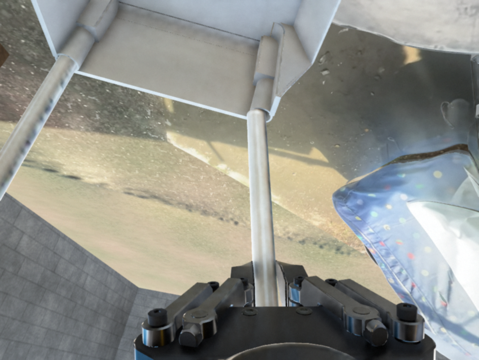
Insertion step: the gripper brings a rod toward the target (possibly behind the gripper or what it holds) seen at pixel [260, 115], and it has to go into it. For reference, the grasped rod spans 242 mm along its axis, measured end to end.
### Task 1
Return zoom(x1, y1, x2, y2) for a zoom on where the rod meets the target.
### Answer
zoom(190, 80, 290, 180)
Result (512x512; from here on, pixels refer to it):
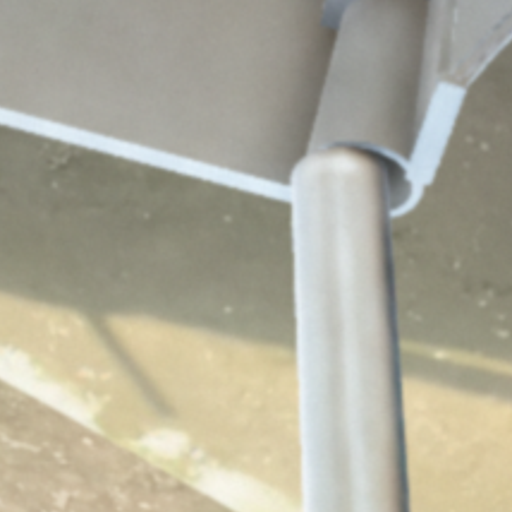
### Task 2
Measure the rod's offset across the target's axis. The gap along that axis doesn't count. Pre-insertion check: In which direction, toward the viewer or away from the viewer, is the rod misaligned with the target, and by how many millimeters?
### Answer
Toward the viewer, 5 mm
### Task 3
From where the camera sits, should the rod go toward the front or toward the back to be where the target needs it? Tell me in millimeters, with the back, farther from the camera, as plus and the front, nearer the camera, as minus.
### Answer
+5 mm
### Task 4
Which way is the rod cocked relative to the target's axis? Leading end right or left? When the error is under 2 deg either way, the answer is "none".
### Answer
left
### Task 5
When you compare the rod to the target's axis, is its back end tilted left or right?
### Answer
right
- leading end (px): (339, 175)
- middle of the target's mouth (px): (362, 181)
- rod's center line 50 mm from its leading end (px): (354, 470)
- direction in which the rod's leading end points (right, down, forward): [-0.02, -0.88, 0.48]
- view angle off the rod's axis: 52 deg
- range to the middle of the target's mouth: 29.6 cm
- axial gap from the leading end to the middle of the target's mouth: 4 mm
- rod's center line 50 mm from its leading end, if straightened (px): (268, 463)
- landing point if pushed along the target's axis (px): (344, 155)
